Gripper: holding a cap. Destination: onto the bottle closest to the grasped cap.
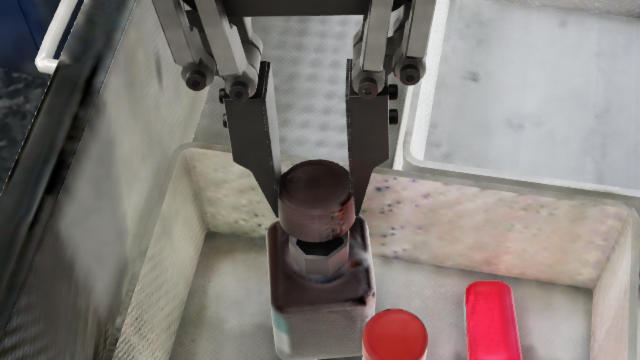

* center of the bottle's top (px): (319, 233)
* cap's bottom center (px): (317, 215)
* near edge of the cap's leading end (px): (319, 243)
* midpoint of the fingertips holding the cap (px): (318, 214)
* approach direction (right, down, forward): [0.04, 0.55, 0.83]
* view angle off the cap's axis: 45 degrees
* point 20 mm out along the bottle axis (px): (316, 203)
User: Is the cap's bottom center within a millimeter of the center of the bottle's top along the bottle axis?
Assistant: no
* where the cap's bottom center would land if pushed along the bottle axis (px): (318, 228)
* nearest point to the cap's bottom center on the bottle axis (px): (318, 220)
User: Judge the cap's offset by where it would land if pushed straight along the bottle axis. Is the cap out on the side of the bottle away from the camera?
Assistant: Yes
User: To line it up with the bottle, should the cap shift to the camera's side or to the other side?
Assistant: the camera's side
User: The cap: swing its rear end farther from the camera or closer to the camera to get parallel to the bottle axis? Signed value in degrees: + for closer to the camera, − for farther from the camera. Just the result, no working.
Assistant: 14
